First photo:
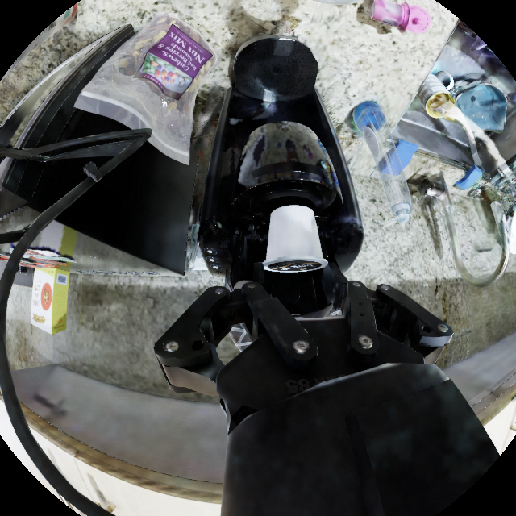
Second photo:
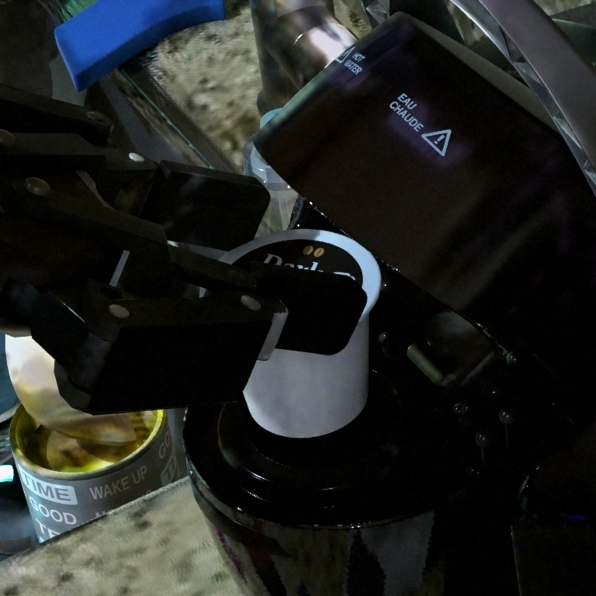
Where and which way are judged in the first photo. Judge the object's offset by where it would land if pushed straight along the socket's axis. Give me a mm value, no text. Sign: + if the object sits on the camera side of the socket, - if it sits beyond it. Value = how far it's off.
2.1
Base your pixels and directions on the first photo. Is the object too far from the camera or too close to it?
Too close to the camera, by 2.1 mm.
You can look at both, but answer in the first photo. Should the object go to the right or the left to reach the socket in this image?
The left
